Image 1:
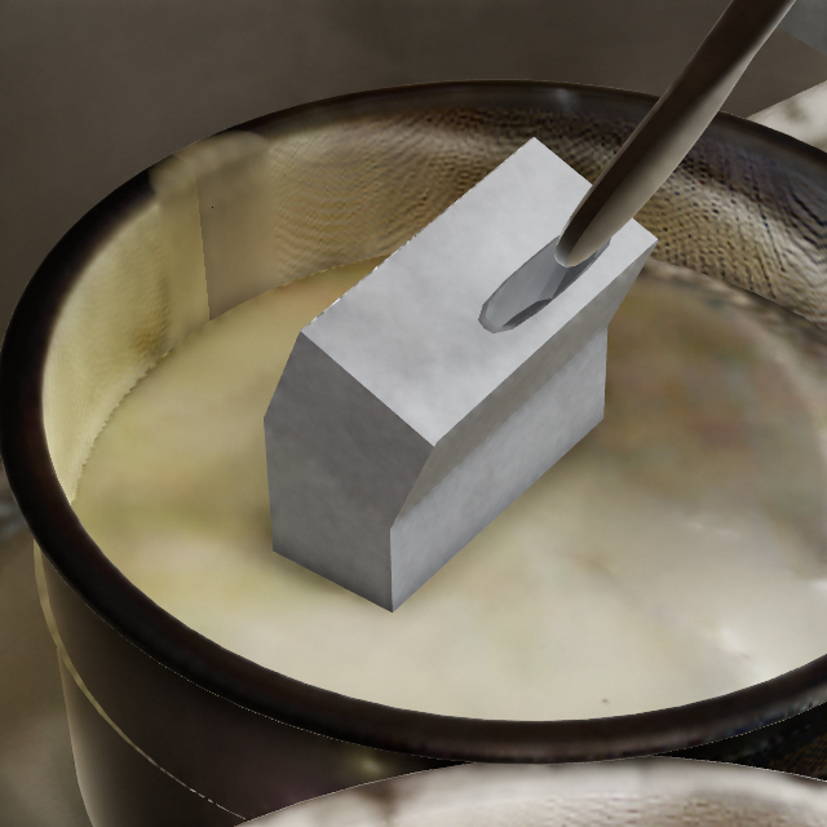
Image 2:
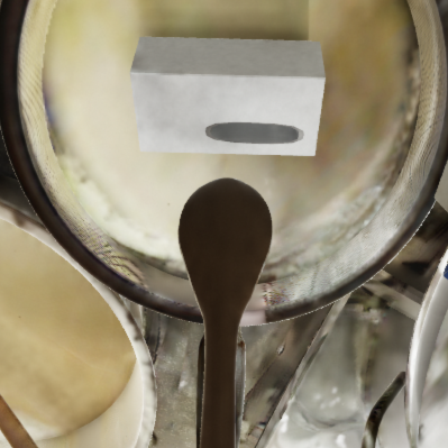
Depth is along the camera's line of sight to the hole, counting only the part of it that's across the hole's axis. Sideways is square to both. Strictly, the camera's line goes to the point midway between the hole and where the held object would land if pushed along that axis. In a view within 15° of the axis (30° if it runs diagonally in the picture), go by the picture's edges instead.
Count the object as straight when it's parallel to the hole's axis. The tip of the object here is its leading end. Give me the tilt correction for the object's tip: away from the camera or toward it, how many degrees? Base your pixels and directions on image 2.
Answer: Away from the camera, 5°
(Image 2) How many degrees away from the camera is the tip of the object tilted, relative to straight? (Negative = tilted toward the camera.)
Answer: -5°
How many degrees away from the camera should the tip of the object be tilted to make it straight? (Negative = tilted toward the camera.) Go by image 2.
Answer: 5°
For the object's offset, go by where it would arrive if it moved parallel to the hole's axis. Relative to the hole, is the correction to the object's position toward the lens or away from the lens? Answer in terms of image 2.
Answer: Toward the lens
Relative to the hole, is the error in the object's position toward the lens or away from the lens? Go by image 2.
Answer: Away from the lens
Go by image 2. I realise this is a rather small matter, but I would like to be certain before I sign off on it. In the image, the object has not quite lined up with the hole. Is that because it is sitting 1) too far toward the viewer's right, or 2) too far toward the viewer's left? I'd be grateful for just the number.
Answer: 2
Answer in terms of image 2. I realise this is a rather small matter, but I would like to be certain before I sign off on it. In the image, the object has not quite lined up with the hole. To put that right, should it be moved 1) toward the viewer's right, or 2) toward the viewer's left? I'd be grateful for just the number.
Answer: 1
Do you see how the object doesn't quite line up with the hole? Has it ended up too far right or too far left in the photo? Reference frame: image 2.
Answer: It's ended up too far left.
